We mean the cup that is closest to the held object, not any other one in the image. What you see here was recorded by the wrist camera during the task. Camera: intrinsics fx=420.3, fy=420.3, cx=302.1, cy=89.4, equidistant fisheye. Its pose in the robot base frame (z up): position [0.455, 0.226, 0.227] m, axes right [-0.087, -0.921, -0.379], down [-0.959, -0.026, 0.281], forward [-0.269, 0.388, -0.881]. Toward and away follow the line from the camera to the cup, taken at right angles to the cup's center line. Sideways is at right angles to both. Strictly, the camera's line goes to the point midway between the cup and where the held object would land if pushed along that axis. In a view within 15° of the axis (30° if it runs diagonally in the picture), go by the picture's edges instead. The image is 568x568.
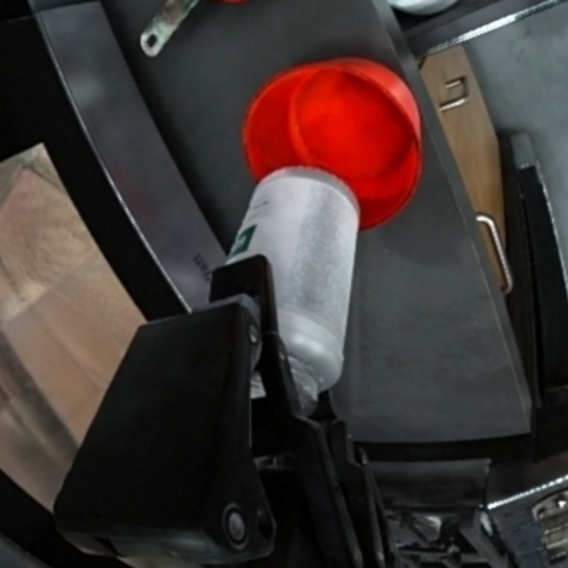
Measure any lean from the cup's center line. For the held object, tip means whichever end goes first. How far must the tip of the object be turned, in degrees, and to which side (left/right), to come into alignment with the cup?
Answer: 14.5 degrees, right
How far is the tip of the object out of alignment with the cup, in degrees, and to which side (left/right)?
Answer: 14.5 degrees, left
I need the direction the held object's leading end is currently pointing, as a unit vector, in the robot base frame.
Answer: [0.15, 0.20, -0.97]
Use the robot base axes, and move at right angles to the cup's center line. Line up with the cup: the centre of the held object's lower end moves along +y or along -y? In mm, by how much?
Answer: -y, 7.0 mm
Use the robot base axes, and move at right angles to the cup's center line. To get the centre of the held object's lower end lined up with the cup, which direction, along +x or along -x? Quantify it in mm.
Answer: +x, 22.4 mm
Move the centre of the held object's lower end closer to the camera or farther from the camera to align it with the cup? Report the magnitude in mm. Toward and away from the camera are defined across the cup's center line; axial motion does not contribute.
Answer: Closer, 22.2 mm
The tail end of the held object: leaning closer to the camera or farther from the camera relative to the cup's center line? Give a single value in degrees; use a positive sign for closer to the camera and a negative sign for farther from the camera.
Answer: -0.2
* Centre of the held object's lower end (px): (306, 205)
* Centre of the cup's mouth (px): (325, 156)
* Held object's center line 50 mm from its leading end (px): (286, 283)
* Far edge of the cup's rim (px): (284, 211)
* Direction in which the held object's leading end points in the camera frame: [0.17, -0.42, 0.89]
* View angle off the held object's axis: 41.9°
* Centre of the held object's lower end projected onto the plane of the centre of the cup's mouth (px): (315, 193)
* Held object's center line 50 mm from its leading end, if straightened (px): (260, 267)
